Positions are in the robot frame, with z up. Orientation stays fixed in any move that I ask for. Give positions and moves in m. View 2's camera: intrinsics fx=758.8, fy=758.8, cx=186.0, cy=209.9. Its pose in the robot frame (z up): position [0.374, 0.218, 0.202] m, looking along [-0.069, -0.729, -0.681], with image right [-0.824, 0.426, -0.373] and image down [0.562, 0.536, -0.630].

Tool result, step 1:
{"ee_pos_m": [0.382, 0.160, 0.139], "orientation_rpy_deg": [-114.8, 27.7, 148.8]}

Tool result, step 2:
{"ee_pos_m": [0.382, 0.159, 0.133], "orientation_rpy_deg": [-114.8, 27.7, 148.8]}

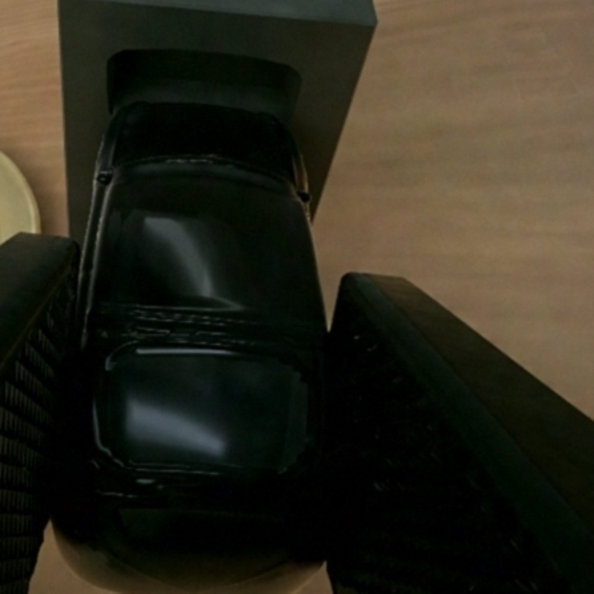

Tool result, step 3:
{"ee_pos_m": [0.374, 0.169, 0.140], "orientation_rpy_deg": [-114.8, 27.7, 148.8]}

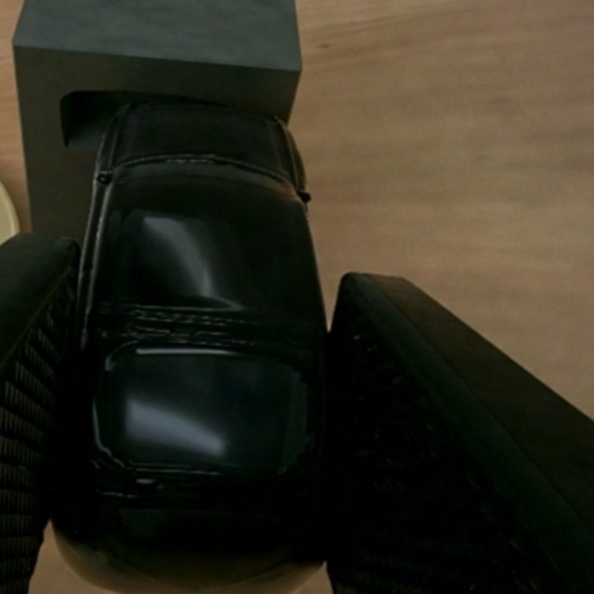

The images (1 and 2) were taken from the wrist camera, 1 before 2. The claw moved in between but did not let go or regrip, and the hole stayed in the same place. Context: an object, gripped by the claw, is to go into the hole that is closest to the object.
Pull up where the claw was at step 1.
[0.382, 0.160, 0.139]
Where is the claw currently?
[0.374, 0.169, 0.140]
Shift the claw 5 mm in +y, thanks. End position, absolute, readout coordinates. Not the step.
[0.374, 0.174, 0.140]
